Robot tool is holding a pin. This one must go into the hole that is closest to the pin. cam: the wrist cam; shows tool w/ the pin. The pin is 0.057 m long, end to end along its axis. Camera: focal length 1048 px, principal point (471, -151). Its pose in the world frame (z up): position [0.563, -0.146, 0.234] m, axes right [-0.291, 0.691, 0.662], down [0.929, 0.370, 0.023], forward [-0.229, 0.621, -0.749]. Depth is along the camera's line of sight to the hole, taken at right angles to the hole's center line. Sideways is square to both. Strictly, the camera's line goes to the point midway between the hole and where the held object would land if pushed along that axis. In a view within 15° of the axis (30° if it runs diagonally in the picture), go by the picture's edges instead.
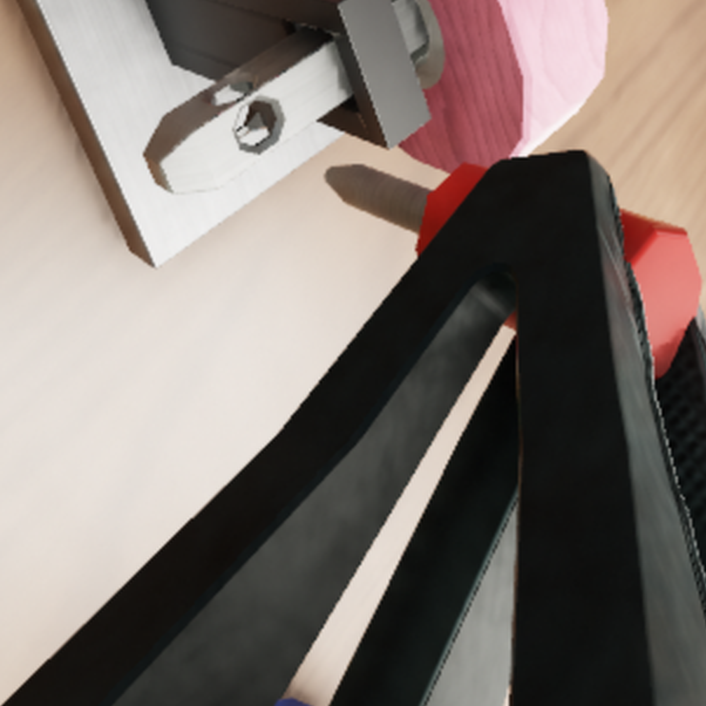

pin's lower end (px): (330, 174)
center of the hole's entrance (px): (259, 124)
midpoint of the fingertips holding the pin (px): (591, 210)
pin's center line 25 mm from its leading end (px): (449, 221)
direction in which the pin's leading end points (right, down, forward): [-0.68, 0.00, 0.73]
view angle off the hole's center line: 34°
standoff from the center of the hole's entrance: 24 mm
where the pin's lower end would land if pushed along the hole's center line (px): (243, 135)
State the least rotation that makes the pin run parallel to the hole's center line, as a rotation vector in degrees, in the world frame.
[1, 2, 0]
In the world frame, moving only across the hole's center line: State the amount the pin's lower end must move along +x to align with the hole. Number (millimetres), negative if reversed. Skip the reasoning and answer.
-2
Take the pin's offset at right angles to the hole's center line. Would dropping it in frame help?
No
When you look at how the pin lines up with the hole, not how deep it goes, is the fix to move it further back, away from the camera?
Yes
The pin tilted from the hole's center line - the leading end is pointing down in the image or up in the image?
down
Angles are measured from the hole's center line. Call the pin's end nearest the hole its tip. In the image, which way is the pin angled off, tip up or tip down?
Tip down
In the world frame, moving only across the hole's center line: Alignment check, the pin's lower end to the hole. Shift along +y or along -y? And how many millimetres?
2 mm +y
